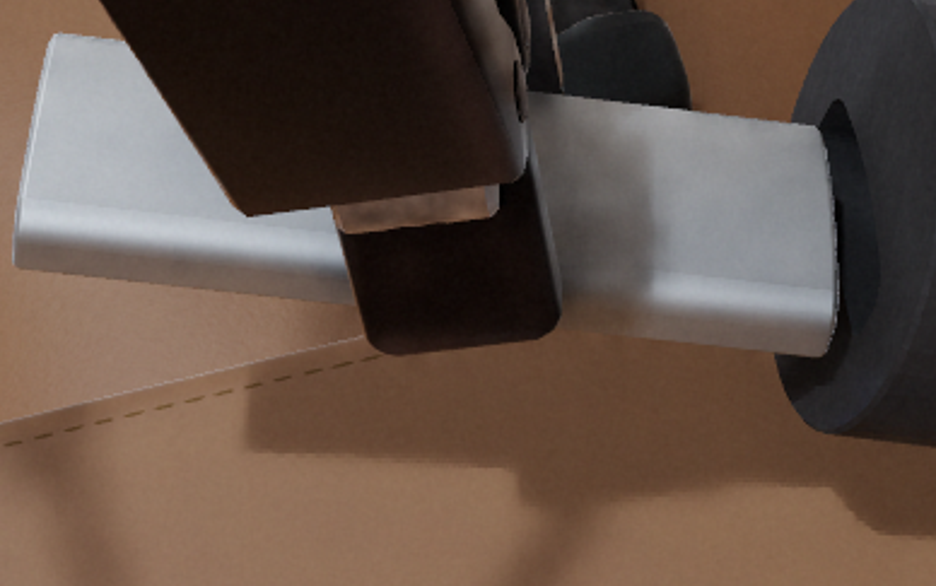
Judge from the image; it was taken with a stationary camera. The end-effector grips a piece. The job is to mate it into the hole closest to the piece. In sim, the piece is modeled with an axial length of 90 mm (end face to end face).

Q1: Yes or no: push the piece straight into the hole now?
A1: No. Tilt the piece's back end 9° to the near side, pivoting on its leading end. Move the piece 3.3 mm toward the top of the picture and 3.1 mm to the far side. Then slide it straight in.
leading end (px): [825, 232]
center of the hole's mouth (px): [849, 206]
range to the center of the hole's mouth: 32.0 cm
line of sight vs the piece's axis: 78°
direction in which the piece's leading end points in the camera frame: [0.98, 0.12, 0.14]
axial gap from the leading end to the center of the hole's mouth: 3.7 mm
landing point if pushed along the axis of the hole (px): [854, 236]
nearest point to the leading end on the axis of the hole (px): [819, 202]
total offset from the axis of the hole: 4.6 mm
